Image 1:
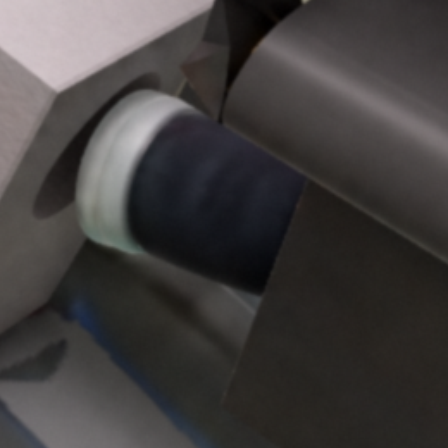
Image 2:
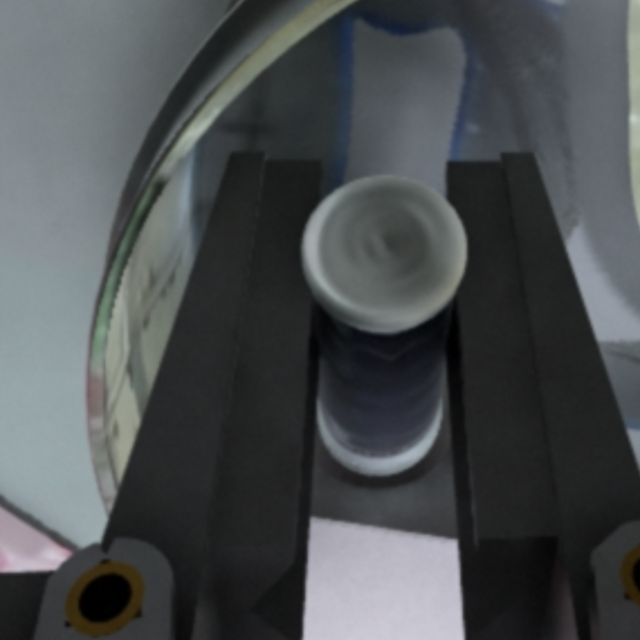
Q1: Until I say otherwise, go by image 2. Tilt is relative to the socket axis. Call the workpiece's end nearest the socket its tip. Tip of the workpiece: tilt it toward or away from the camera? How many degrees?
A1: Toward, 26°
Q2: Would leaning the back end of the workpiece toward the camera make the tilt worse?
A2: Yes
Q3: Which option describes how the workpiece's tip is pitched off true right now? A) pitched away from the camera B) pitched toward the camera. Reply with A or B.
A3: A
